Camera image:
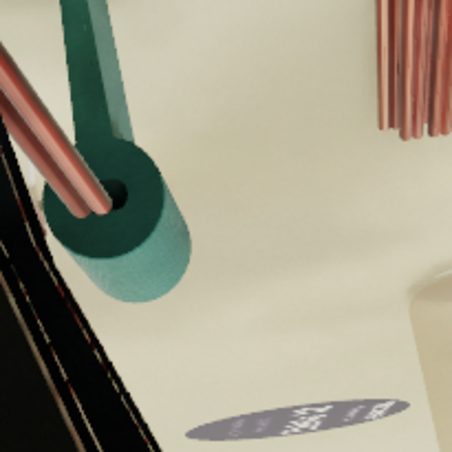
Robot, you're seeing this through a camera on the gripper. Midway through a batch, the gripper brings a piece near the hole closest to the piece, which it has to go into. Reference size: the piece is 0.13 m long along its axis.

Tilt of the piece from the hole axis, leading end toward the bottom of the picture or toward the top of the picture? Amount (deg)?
1° down
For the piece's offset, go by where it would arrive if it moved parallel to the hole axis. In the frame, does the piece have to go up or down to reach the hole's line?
It has to go up in the frame.
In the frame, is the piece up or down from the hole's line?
It's down from the line in the frame.
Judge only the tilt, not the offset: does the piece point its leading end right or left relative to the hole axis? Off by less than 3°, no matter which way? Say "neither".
neither
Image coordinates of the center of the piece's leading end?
(91,206)
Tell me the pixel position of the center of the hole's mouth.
(102,196)
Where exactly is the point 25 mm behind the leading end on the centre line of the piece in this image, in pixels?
(54,157)
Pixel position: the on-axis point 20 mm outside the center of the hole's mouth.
(81,164)
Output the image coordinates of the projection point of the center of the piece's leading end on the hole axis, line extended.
(68,144)
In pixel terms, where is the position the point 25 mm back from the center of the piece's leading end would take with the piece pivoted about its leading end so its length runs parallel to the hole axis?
(58,159)
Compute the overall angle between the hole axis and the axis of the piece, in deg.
1
